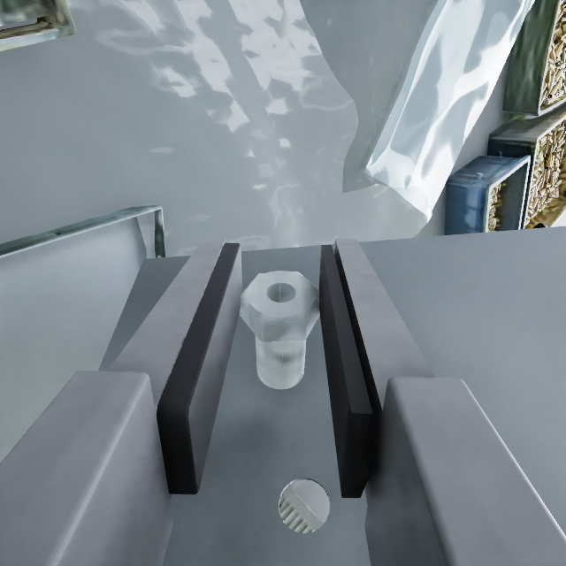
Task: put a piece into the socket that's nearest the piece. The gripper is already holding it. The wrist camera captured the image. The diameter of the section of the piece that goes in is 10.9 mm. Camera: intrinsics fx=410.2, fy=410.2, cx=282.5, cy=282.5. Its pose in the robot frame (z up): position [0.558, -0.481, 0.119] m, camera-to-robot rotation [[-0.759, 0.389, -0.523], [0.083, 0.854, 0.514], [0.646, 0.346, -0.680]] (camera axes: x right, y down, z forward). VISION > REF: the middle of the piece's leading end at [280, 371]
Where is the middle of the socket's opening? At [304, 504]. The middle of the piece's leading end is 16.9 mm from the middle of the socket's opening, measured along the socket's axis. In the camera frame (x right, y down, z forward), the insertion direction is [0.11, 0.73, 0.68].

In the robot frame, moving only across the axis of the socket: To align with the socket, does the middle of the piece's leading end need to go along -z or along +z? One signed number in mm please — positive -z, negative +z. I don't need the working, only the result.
-19
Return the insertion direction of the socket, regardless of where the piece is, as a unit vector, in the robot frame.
[-0.16, 0.98, -0.14]
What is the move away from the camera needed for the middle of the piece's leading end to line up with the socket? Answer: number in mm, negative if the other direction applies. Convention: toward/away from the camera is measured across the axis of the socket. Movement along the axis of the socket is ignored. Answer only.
-24
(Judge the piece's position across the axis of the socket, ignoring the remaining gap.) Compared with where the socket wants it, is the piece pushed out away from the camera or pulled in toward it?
Pushed out
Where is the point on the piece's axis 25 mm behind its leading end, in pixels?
[281, 292]
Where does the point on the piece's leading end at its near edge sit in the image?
[284, 391]
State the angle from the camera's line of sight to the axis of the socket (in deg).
18.9°
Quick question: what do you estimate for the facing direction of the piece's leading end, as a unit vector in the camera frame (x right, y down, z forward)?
[-0.01, 0.76, 0.65]
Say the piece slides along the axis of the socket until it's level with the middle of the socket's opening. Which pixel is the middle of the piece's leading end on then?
[288, 408]
